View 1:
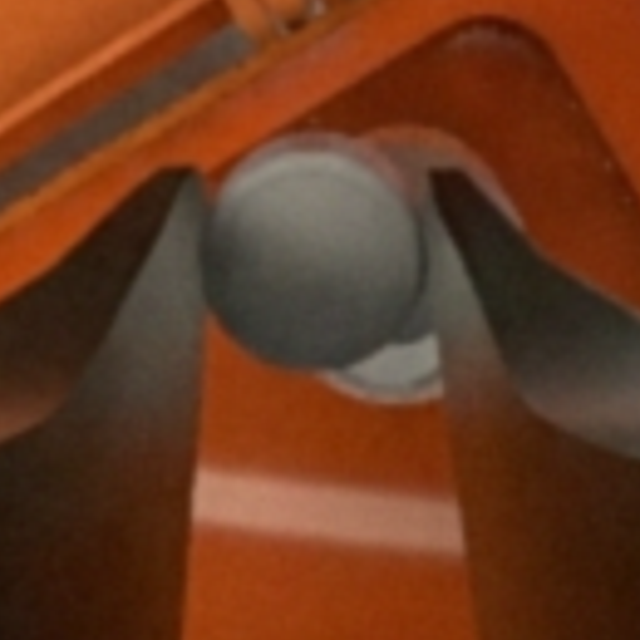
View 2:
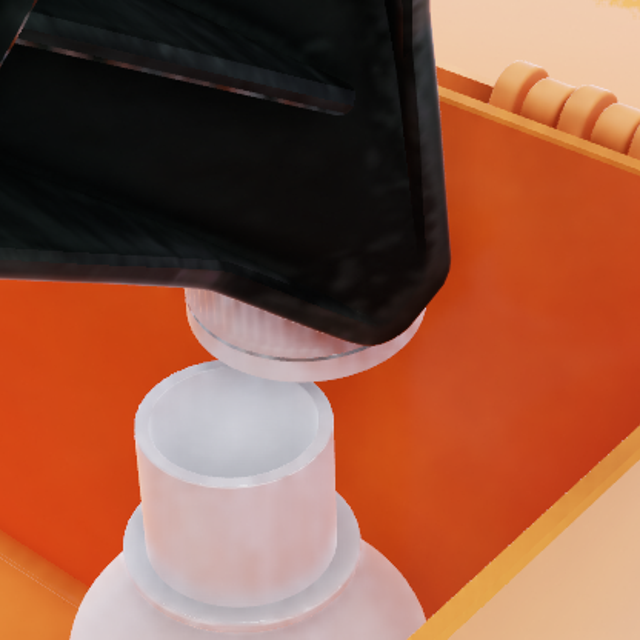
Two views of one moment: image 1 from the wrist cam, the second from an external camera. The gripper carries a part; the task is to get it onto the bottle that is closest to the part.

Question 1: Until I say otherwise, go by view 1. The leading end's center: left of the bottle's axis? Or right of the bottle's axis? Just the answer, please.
Left

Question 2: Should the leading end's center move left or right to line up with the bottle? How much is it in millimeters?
Right, 9.9 mm

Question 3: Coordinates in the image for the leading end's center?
(315, 236)

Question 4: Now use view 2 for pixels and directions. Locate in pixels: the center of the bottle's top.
(233, 419)

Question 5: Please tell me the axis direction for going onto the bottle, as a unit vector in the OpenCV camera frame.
[0.09, 0.83, 0.55]

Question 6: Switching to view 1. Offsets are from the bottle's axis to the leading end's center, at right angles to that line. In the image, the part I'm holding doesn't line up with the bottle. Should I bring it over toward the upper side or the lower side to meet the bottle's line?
lower

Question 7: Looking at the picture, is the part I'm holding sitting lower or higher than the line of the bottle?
higher

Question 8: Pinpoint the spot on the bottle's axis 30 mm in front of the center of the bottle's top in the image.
(382, 368)

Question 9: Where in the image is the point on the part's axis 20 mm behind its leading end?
(310, 265)

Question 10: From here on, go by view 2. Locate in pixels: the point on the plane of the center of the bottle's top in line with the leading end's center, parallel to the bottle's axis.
(307, 346)

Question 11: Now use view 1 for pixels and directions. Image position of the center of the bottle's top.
(390, 317)

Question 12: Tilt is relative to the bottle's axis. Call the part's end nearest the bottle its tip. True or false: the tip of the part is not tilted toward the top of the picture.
False

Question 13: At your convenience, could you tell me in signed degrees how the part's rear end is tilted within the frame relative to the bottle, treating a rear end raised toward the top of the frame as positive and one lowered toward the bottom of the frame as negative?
-2°

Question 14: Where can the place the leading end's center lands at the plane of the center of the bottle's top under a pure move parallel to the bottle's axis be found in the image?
(320, 229)

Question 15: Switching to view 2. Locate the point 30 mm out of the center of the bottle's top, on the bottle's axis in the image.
(219, 204)

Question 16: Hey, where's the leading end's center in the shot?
(305, 301)

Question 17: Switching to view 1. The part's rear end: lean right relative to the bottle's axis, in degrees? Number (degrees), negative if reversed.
4

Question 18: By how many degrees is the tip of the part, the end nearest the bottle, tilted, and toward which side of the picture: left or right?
4° to the left
